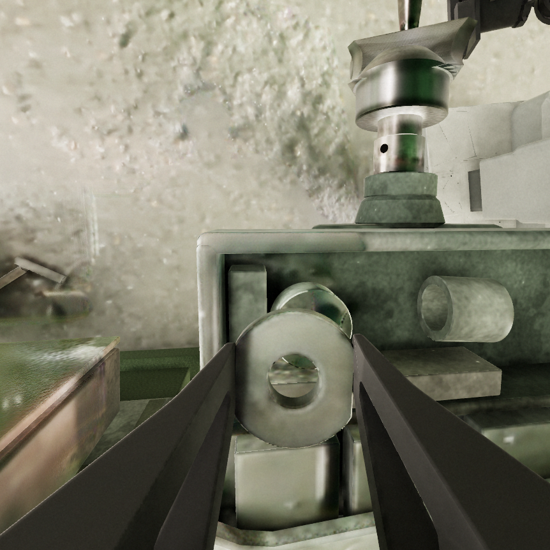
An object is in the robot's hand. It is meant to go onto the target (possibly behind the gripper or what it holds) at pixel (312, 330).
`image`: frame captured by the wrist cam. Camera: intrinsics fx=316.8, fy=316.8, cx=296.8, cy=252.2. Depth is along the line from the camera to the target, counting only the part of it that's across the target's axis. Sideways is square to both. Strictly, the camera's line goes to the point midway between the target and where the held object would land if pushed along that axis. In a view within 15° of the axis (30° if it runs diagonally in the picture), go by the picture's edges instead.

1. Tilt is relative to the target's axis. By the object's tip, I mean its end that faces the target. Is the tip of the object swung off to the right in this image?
Yes.
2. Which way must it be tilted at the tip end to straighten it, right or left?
left
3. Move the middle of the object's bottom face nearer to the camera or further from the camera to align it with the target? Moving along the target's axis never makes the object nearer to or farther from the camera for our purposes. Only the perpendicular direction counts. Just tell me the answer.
Further
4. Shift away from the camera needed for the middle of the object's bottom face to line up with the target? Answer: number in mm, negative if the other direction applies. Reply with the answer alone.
+5.7
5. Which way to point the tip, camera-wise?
Toward the camera.
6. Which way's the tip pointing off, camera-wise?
Away from the camera.
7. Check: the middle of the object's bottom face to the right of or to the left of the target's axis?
Left
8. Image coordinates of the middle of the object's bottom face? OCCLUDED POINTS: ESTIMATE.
(293, 372)
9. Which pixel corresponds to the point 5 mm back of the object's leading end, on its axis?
(293, 378)
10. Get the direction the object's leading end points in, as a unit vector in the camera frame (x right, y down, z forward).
[-0.01, -0.05, 1.00]
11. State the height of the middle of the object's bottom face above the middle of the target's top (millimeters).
41.7
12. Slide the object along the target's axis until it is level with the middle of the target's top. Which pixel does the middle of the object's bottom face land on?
(282, 331)
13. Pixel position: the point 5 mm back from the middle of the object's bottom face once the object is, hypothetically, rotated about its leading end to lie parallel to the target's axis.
(295, 379)
